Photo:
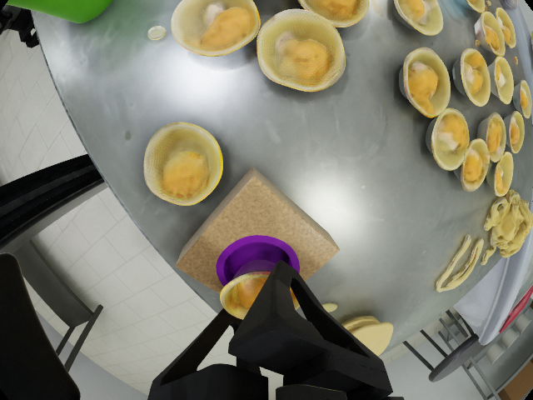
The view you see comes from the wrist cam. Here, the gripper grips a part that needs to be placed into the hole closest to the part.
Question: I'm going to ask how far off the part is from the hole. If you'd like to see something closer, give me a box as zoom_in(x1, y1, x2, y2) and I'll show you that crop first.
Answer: zoom_in(150, 190, 290, 330)
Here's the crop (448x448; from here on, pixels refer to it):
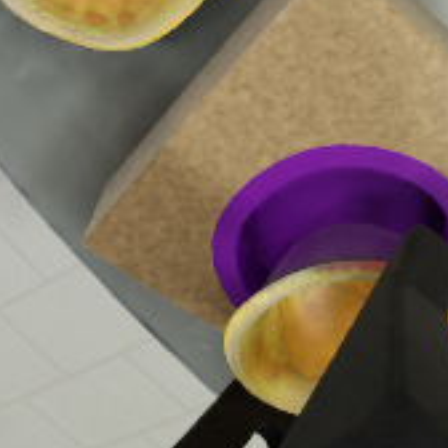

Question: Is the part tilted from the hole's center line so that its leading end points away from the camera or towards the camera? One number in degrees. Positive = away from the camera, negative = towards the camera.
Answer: -5.4

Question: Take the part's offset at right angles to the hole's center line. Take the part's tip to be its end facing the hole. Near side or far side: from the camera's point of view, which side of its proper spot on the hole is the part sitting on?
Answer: Far side

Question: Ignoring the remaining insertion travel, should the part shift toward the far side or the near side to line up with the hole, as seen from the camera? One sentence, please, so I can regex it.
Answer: It should shift toward the near side.

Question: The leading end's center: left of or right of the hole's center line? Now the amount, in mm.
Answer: Right, 0.7 mm

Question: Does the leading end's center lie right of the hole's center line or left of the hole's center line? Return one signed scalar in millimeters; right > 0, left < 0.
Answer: 0.7
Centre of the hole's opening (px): [347, 261]
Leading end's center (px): [351, 273]
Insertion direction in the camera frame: [-0.08, -0.34, 0.94]
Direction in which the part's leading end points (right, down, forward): [-0.09, -0.43, 0.90]
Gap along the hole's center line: 2.8 mm
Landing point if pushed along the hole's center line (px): [350, 265]
